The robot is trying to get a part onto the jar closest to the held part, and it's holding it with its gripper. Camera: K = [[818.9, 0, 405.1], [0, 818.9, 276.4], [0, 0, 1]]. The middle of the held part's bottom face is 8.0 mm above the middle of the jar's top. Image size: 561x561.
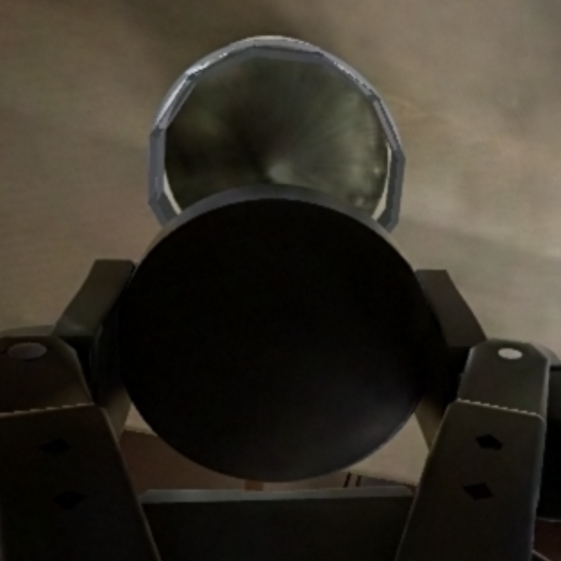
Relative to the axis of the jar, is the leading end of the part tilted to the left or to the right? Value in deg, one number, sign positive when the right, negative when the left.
-1
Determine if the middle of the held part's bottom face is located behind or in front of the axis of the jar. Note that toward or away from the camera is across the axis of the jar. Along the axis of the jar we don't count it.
Behind
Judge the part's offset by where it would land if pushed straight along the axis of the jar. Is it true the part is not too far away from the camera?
No
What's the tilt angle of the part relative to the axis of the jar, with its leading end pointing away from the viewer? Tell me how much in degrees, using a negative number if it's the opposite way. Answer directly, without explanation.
-1
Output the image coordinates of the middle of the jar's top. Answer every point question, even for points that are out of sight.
(278, 180)
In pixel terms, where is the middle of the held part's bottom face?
(278, 322)
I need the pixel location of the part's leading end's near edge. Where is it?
(283, 179)
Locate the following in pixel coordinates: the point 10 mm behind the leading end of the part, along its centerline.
(279, 345)
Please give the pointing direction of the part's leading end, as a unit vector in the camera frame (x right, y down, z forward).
[-0.15, -0.32, 0.93]
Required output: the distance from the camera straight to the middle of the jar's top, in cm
15.0 cm
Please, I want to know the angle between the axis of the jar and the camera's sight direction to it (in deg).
11°
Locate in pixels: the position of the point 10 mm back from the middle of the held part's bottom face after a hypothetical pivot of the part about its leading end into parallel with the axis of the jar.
(278, 344)
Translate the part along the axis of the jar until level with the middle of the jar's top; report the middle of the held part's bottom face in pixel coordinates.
(279, 307)
